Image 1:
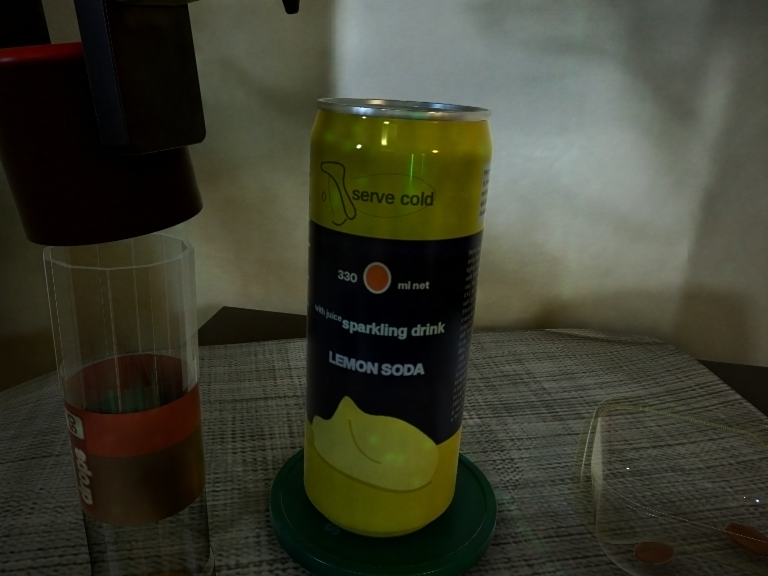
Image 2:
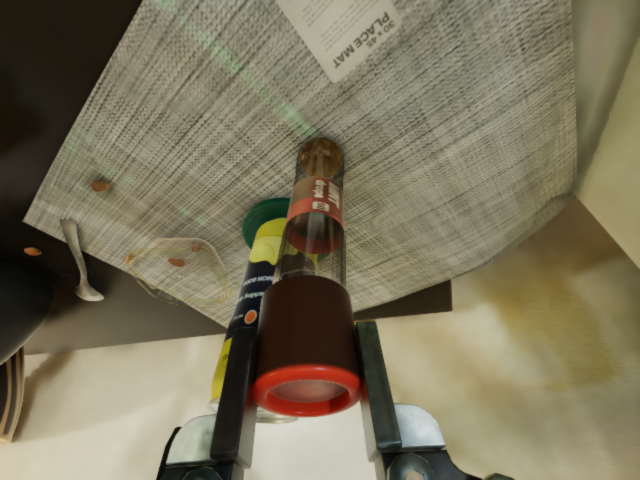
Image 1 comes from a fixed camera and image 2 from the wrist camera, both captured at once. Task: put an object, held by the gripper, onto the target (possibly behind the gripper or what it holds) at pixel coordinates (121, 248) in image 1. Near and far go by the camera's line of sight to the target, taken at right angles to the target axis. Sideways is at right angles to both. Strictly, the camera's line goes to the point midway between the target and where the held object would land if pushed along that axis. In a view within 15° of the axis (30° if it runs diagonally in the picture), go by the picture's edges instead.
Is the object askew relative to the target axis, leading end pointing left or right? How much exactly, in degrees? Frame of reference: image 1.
9 degrees right
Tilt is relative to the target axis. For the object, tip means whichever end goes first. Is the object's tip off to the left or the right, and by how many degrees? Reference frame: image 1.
The right, 9°
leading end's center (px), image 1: (118, 219)
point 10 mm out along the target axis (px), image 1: (117, 206)
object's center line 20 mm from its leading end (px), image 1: (96, 131)
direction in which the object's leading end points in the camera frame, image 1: [0.08, 0.92, 0.38]
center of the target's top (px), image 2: (308, 291)
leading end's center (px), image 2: (306, 304)
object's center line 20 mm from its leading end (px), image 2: (306, 348)
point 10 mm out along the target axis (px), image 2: (306, 311)
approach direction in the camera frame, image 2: [0.06, -0.73, 0.68]
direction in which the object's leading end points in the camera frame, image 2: [-0.03, -0.65, 0.76]
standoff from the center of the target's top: 7.1 mm
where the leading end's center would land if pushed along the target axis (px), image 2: (307, 290)
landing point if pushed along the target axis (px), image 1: (121, 248)
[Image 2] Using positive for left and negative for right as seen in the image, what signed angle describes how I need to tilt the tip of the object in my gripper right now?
-5°
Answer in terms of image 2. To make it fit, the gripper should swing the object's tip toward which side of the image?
Right
